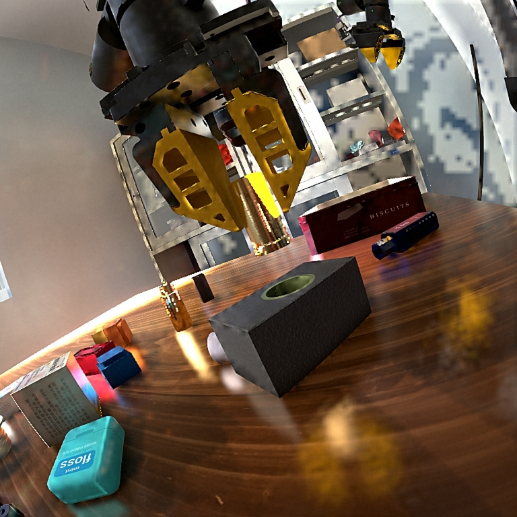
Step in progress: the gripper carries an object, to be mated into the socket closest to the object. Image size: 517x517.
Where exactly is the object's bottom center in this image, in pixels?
(274, 249)
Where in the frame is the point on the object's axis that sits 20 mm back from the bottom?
(260, 215)
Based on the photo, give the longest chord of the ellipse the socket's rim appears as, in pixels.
48
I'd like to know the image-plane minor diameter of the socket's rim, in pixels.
13
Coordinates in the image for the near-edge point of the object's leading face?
(275, 251)
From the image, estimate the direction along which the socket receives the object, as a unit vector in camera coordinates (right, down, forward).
[0.38, 0.92, 0.14]
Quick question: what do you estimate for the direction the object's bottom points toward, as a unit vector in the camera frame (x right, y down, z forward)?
[0.39, 0.91, 0.12]
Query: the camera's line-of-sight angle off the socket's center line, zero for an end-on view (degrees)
74
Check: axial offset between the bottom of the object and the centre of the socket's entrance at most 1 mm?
No
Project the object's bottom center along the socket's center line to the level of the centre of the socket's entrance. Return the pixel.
(288, 284)
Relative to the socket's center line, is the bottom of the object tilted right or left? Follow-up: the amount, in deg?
1° right
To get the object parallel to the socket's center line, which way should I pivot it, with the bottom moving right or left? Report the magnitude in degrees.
1° left
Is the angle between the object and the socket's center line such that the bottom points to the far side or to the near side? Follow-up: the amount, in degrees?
1° to the near side
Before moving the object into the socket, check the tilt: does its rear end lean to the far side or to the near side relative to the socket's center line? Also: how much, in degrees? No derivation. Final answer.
1° to the far side
